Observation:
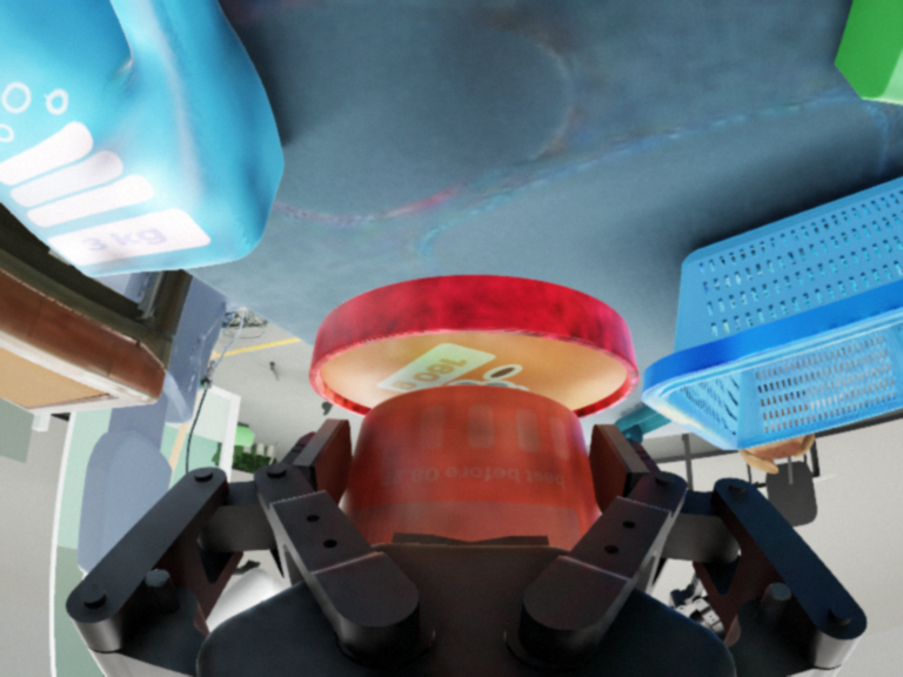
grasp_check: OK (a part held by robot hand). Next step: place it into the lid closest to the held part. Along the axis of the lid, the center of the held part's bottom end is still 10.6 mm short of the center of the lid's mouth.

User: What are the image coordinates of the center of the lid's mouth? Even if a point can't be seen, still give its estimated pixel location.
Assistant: [473, 397]

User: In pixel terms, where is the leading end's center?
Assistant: [471, 435]

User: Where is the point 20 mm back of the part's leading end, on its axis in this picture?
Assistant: [470, 485]

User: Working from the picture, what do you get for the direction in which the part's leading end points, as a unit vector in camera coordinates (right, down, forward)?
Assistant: [0.03, -0.82, 0.57]

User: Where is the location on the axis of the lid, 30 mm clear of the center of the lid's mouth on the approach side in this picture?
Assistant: [472, 482]

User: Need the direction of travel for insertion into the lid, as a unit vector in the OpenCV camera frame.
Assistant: [0.02, -0.92, 0.40]

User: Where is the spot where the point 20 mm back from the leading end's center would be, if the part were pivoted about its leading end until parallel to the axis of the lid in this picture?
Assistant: [470, 487]

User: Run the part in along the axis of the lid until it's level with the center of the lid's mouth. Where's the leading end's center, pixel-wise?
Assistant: [471, 408]

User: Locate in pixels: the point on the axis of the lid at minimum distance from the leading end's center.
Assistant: [473, 426]

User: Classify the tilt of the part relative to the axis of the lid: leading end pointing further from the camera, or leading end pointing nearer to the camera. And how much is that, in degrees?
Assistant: 11° further

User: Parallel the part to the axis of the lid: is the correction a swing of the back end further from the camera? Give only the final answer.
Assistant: Yes

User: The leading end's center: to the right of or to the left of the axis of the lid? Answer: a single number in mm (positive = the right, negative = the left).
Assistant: -1

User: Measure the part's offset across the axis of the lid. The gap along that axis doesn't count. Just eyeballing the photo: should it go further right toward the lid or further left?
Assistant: It should go further right.

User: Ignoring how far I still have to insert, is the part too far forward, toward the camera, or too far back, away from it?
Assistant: It's too far back.

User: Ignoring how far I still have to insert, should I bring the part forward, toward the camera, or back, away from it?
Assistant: I should bring it forward.
